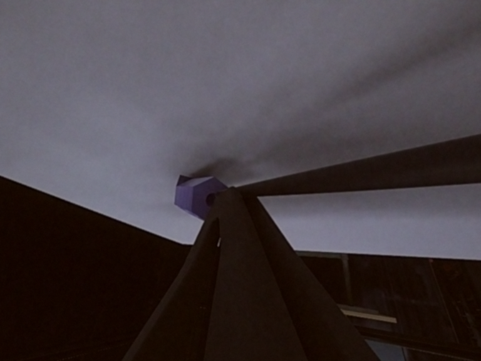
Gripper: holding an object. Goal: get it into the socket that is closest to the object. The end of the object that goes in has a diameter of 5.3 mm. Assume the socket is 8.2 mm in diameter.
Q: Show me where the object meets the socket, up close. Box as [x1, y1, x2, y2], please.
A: [160, 140, 260, 240]
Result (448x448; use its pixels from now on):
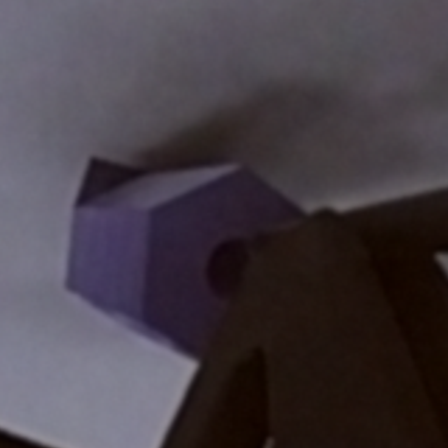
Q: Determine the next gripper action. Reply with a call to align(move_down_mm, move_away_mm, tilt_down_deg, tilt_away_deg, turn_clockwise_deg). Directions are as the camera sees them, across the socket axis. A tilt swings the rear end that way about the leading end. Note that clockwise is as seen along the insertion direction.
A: align(3.3, -2.4, 6, 1, 0)
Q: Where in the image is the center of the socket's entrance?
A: [236, 270]
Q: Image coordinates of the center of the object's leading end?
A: [259, 246]
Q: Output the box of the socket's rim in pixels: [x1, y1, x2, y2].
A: [205, 237, 267, 303]
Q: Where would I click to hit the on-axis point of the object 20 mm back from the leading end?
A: [333, 236]
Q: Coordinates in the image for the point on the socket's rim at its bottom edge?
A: [231, 303]
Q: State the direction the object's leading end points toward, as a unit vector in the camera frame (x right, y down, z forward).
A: [-0.50, 0.12, 0.86]
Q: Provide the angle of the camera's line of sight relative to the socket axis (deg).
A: 22
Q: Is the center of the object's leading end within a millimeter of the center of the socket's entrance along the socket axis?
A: yes
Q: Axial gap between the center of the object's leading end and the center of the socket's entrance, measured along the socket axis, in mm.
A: 0.4 mm
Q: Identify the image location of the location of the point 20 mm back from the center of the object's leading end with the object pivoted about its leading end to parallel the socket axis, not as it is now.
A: [333, 254]
